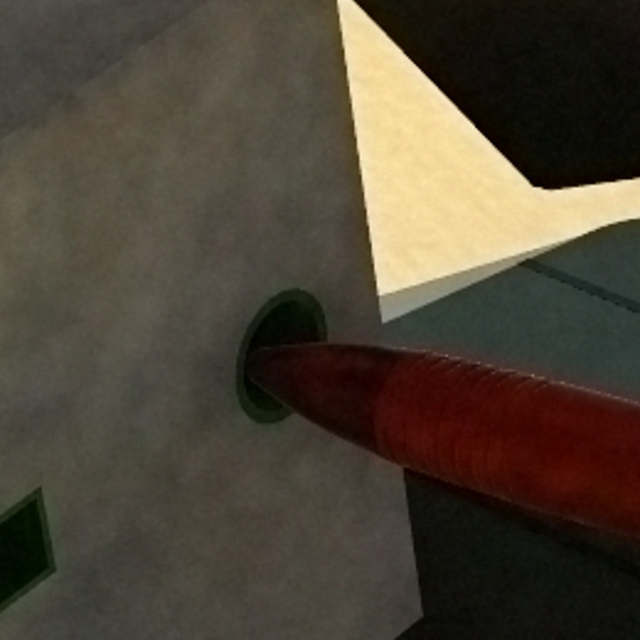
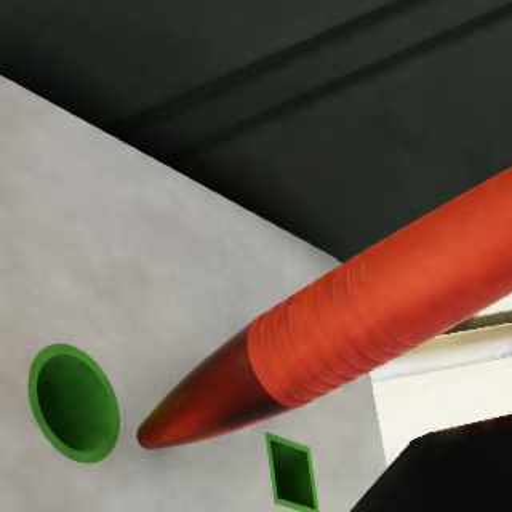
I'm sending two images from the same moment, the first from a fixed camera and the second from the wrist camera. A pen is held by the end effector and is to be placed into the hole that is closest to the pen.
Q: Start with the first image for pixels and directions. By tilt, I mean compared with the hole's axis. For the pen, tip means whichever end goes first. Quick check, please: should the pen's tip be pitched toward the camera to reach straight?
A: No

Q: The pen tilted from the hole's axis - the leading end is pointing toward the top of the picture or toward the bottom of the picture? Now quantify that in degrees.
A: 3° down

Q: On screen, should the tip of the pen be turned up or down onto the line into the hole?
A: up

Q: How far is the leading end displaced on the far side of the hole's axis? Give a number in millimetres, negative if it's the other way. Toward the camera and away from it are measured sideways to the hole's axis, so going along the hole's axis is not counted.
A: -7.5

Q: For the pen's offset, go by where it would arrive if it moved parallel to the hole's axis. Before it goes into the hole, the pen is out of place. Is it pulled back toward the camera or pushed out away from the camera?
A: Pulled back

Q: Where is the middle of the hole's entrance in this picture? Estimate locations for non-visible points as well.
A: (281, 356)

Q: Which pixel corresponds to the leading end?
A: (253, 363)

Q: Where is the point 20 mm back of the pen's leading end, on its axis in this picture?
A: (428, 412)

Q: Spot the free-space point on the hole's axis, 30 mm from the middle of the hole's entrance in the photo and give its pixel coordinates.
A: (531, 442)

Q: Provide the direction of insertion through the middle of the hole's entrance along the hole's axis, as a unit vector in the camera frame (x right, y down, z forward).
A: [-0.75, -0.25, 0.61]

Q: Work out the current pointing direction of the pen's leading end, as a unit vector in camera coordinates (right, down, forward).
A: [-0.79, -0.21, 0.58]

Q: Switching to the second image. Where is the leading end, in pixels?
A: (144, 438)

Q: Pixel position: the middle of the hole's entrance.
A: (75, 402)

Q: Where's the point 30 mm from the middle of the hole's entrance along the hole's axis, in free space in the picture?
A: (320, 269)

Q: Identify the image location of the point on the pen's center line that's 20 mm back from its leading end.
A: (298, 351)

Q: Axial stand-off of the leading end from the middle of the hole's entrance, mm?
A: 2.9 mm

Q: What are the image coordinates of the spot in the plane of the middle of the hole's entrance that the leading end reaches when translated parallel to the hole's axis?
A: (122, 450)

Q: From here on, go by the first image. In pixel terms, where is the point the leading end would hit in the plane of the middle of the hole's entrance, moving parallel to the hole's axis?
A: (230, 355)
